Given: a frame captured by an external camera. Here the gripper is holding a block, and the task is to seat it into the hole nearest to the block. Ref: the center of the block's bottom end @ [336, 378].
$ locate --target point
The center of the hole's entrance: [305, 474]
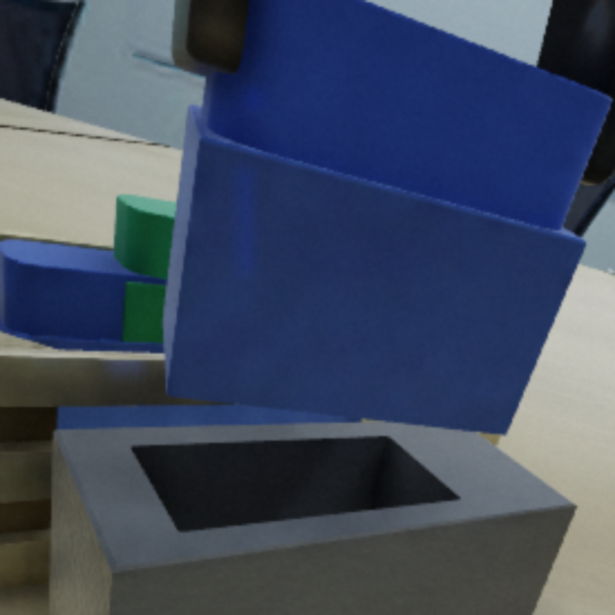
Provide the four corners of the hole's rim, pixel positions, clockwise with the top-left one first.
[129, 446], [388, 435], [462, 499], [178, 532]
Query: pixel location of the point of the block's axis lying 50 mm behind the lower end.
[412, 91]
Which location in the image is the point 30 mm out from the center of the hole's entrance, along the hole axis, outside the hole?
[332, 340]
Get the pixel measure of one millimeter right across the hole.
4.7
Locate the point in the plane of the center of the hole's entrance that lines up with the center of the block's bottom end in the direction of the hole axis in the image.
[313, 486]
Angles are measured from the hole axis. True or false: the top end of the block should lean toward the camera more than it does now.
False
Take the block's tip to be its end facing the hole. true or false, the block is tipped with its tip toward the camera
false
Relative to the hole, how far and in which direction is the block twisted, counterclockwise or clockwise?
It's twisted 15° clockwise.
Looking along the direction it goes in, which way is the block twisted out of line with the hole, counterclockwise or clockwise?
It's twisted 15° clockwise out of line.
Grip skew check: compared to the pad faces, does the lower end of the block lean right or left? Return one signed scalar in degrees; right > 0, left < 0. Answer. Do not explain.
0
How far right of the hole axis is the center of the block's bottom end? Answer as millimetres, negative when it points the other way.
2.2
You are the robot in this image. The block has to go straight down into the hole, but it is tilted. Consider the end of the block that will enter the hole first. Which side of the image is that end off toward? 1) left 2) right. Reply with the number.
1
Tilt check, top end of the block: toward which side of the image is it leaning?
Right
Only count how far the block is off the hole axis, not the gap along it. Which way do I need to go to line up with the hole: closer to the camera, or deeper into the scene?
Deeper into the scene.
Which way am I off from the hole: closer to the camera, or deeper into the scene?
Closer to the camera.
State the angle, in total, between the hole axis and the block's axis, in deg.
5°
